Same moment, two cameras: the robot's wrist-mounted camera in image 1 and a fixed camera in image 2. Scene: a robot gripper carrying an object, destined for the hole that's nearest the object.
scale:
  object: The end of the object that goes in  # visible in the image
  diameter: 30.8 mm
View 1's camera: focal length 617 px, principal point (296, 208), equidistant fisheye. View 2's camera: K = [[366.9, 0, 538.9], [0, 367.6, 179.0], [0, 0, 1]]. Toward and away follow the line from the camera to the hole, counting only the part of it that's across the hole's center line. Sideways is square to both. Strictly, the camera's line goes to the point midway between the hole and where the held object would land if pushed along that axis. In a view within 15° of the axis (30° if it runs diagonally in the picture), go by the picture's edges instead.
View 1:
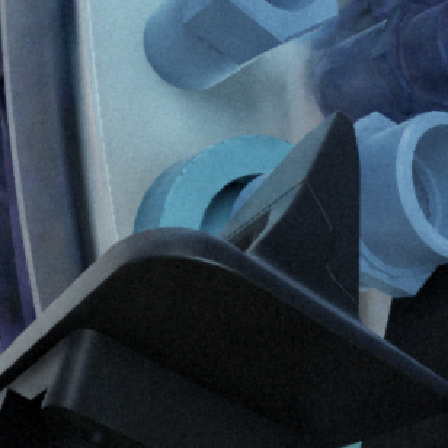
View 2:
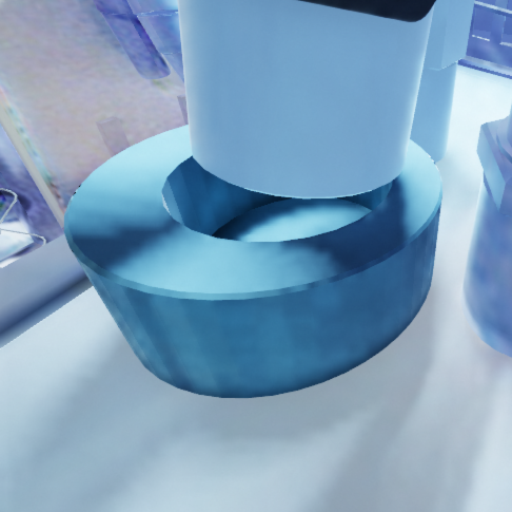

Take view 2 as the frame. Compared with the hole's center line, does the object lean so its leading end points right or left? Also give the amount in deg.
7.5 deg left
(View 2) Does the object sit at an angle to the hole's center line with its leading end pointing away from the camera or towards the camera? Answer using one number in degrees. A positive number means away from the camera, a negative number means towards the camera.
-3.3
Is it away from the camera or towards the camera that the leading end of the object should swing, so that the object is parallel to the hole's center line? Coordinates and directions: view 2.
away
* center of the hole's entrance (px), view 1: (263, 242)
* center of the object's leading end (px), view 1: (285, 235)
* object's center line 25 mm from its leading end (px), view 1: (348, 216)
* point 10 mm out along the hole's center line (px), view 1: (282, 241)
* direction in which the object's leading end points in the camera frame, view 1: [-0.53, 0.19, 0.83]
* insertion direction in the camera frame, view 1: [-0.49, 0.06, 0.87]
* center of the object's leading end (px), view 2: (311, 152)
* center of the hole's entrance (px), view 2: (292, 175)
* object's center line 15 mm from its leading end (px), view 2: (317, 68)
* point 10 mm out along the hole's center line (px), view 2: (285, 126)
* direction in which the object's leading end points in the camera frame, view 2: [-0.32, 0.85, 0.42]
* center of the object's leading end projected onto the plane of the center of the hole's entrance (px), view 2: (314, 177)
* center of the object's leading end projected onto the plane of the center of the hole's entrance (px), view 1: (275, 236)
